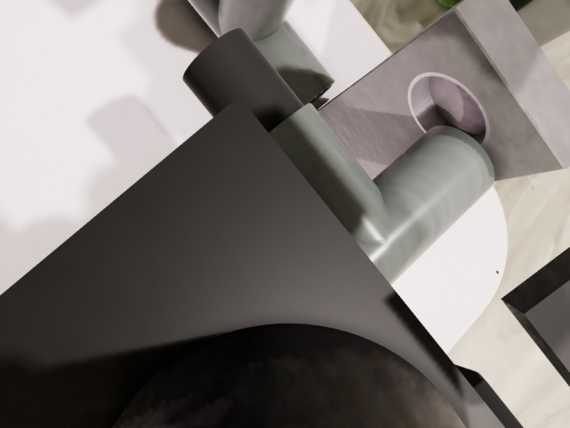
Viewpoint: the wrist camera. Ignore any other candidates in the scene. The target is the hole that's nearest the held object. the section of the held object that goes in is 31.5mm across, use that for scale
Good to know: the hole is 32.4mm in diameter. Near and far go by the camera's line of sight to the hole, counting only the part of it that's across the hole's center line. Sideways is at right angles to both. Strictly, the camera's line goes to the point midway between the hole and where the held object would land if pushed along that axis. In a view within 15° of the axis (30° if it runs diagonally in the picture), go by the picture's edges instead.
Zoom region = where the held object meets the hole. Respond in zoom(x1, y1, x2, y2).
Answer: zoom(300, 30, 550, 280)
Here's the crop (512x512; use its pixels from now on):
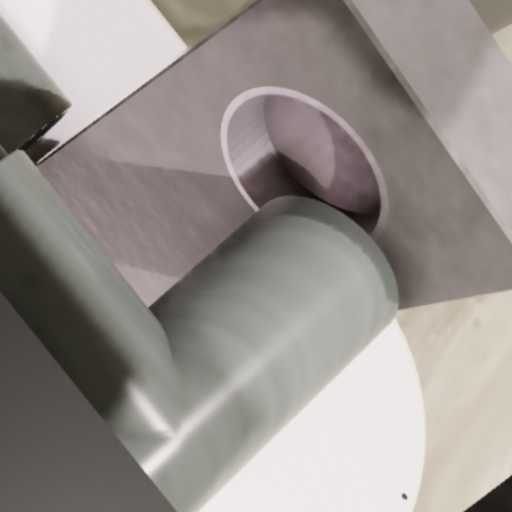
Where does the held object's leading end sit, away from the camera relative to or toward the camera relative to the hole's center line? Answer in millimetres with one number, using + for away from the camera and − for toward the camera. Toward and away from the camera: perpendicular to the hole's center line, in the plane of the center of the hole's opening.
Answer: +10.8
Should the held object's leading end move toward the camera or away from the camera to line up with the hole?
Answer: toward
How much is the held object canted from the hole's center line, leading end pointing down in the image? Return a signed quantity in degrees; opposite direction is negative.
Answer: +1
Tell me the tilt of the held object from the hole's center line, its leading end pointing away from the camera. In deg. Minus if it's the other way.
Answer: 0
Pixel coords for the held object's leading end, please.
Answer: (325, 264)
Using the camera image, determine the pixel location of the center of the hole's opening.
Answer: (299, 174)
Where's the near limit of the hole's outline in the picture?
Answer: (342, 127)
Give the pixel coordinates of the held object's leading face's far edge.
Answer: (289, 294)
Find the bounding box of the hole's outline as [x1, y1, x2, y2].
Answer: [226, 94, 380, 247]
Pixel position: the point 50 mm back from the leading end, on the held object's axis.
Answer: (139, 437)
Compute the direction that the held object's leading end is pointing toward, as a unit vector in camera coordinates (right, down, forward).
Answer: [0.73, -0.63, 0.26]
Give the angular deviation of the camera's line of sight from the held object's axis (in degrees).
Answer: 56°
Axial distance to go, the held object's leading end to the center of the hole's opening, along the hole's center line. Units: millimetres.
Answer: 2.3 mm
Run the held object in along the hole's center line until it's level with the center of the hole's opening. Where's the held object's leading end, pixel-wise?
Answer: (332, 257)
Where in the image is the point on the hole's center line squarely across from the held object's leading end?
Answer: (291, 181)
